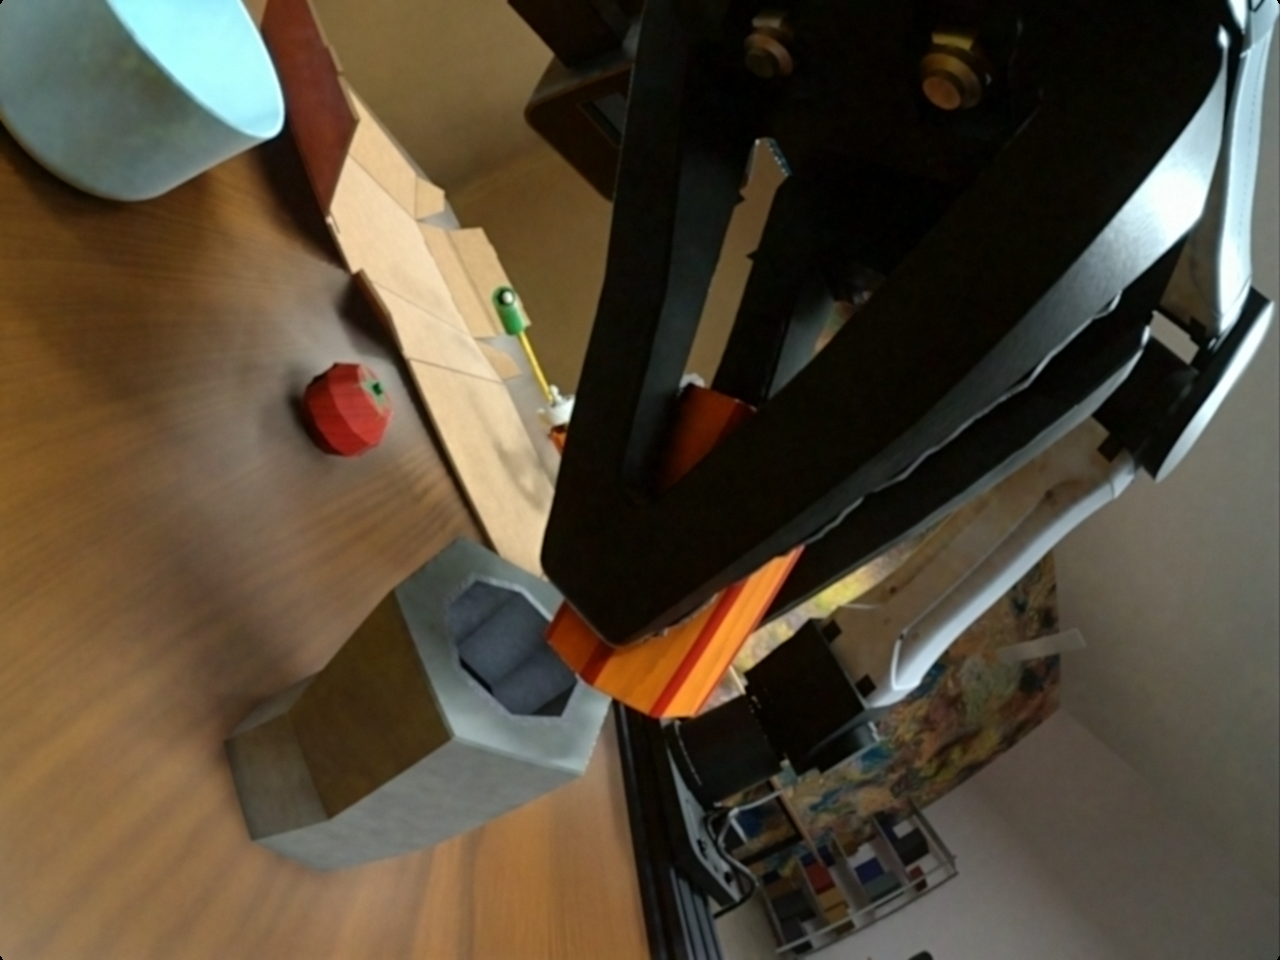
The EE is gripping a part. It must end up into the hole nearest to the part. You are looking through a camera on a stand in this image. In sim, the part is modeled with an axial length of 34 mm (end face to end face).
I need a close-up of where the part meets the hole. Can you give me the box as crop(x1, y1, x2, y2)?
crop(320, 450, 760, 890)
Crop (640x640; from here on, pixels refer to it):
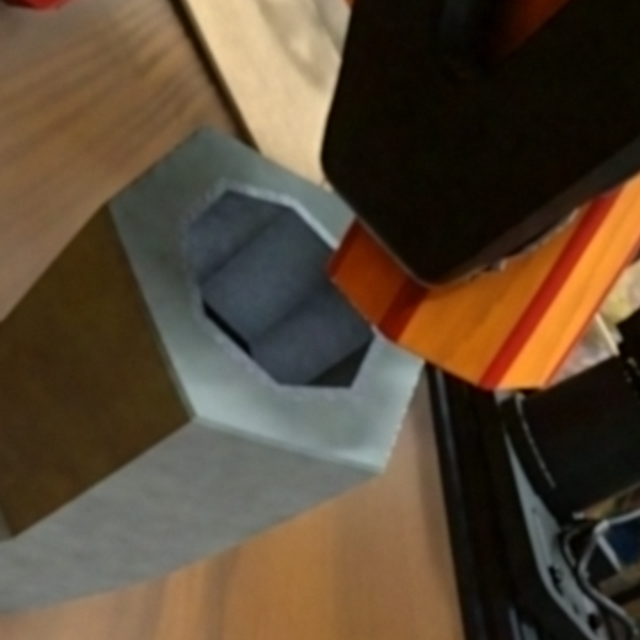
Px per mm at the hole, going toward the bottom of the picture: 9.8
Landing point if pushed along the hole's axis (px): [327, 388]
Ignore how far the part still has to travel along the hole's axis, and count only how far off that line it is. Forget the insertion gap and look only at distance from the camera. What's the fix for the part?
Move it away from the camera.
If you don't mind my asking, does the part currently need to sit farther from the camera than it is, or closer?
farther
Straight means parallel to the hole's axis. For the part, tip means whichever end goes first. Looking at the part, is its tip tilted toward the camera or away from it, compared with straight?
toward
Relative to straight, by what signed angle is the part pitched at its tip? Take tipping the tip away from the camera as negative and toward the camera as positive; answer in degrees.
+11°
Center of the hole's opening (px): [286, 287]
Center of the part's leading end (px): [439, 313]
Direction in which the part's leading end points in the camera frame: [-0.49, 0.87, 0.05]
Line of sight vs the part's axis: 70 degrees
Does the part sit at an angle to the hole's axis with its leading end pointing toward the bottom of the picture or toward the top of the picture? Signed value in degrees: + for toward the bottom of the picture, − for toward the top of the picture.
21
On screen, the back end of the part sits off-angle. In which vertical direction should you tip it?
Down
